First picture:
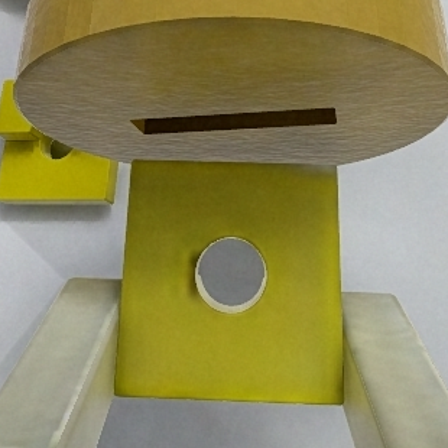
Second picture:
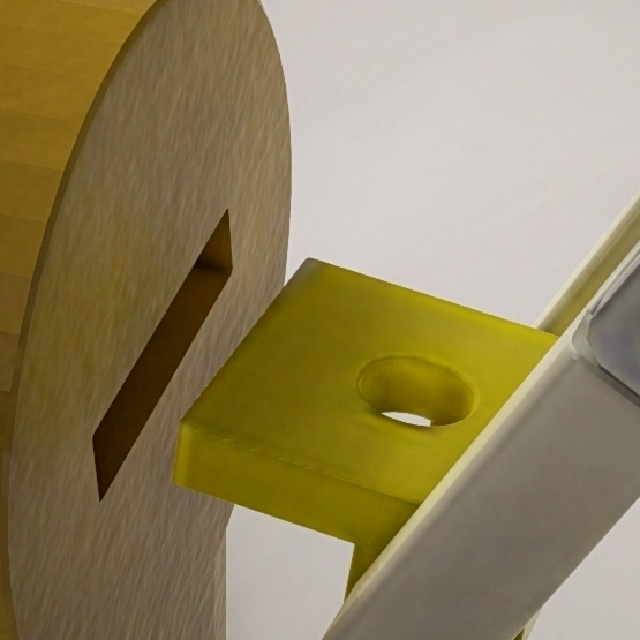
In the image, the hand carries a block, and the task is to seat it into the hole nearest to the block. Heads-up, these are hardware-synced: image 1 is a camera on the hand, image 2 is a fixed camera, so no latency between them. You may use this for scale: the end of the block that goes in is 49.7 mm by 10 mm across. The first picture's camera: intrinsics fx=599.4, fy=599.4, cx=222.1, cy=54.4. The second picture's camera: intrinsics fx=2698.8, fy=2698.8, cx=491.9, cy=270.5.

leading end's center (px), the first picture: (233, 164)
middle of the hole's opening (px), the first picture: (233, 121)
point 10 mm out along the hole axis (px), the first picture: (232, 160)
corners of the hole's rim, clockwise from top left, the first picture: (128, 119), (335, 107), (337, 124), (144, 134)
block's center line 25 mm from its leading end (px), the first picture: (231, 271)
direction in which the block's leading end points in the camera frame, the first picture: [0.03, -0.95, 0.31]
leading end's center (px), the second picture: (241, 363)
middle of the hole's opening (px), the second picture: (166, 348)
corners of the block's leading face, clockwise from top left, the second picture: (307, 254), (298, 311), (168, 483), (177, 422)
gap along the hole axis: 11.1 mm
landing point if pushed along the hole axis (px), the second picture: (167, 349)
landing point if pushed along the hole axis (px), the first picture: (233, 122)

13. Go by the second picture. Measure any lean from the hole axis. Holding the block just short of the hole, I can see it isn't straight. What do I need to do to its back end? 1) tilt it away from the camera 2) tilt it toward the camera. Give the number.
2

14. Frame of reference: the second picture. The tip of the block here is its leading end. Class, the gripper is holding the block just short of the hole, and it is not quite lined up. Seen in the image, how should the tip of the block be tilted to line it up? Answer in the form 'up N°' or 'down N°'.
down 7°

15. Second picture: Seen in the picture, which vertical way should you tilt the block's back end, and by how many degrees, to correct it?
Up, 7°

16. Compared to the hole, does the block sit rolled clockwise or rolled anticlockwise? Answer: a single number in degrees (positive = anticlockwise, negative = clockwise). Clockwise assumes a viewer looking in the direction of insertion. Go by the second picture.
-11

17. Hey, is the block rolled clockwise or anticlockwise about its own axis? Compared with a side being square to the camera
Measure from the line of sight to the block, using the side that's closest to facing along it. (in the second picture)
anticlockwise

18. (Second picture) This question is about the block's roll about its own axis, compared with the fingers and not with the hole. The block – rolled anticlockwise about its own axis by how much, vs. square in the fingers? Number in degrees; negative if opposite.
1
